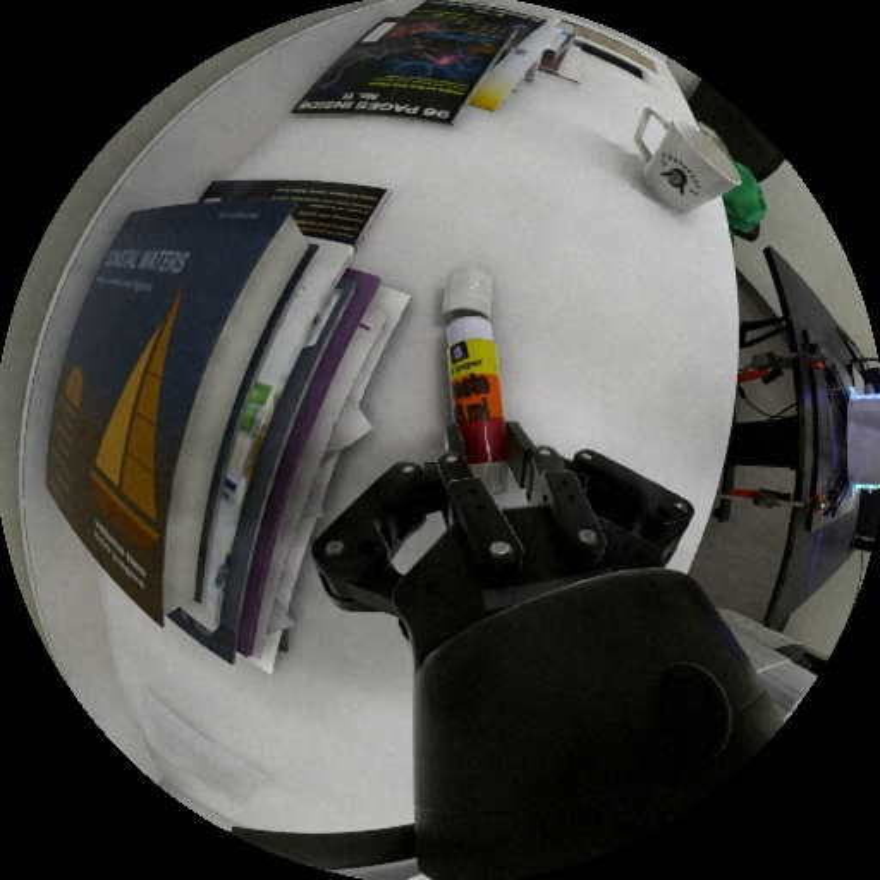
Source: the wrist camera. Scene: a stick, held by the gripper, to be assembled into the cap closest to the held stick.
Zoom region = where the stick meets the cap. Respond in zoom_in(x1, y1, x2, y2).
zoom_in(370, 260, 600, 490)
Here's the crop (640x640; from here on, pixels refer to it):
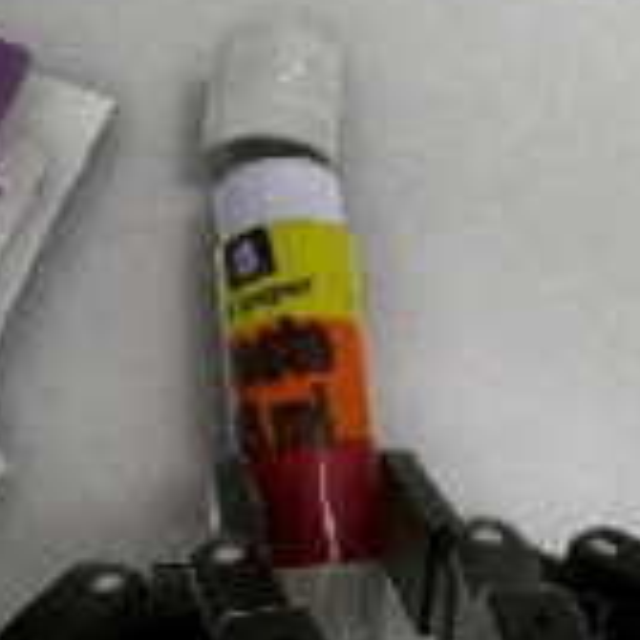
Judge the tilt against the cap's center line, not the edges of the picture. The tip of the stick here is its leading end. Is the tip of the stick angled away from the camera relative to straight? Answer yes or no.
yes
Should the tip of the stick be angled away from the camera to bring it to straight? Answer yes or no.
no
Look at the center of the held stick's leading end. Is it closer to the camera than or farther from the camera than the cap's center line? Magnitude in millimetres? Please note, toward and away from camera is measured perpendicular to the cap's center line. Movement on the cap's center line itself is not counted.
Can't tell exactly from this view: probably between 3.0 mm closer and 9.0 mm farther. A closer look or another angle would help.
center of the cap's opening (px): [267, 163]
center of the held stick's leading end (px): [275, 180]
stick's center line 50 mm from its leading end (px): [299, 400]
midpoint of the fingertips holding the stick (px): [308, 495]
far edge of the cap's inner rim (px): [266, 185]
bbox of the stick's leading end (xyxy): [220, 155, 330, 202]
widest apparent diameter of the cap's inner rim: 122 px
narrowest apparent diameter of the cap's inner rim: 48 px
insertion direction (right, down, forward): [0.09, -1.00, 0.01]
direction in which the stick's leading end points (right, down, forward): [-0.08, -0.99, 0.07]
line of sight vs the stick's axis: 65°
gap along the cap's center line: 4.1 mm
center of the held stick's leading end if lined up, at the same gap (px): [266, 179]
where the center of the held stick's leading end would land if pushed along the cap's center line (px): [276, 163]
